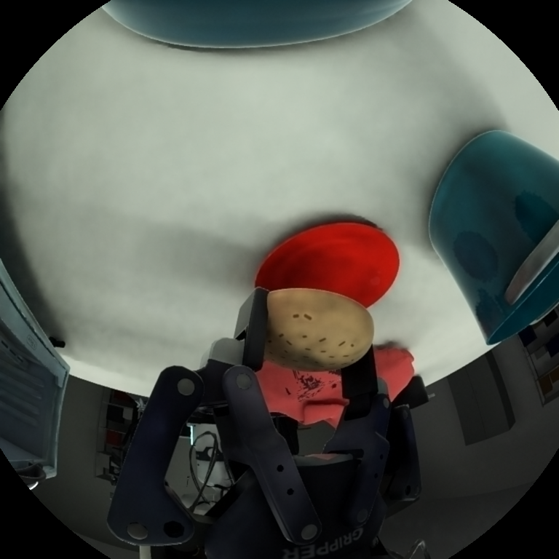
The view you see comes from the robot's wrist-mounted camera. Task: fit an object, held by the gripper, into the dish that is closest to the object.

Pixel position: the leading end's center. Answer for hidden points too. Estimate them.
(308, 321)
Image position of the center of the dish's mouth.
(330, 287)
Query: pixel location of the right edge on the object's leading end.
(371, 320)
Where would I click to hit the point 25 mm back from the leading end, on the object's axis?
(304, 367)
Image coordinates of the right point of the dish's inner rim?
(390, 271)
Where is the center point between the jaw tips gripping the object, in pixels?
(310, 312)
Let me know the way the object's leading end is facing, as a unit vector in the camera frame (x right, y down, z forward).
[0.15, -0.80, 0.58]
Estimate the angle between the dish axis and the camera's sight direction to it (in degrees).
53 deg
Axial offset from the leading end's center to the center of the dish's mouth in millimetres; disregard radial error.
30.6 mm
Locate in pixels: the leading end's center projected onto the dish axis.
(341, 327)
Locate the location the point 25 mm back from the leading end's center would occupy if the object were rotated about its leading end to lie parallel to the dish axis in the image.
(316, 365)
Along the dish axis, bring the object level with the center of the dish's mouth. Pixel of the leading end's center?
(300, 279)
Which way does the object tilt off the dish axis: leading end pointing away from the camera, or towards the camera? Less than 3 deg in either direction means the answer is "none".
none
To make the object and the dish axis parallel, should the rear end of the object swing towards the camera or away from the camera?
Towards
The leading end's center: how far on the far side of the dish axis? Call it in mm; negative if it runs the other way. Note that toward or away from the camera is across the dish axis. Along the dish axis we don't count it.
-15.7
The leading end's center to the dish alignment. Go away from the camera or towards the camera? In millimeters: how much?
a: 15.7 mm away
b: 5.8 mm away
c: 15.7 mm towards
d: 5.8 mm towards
a
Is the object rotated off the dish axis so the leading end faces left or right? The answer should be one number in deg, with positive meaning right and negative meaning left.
+14
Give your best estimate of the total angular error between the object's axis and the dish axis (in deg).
14 deg
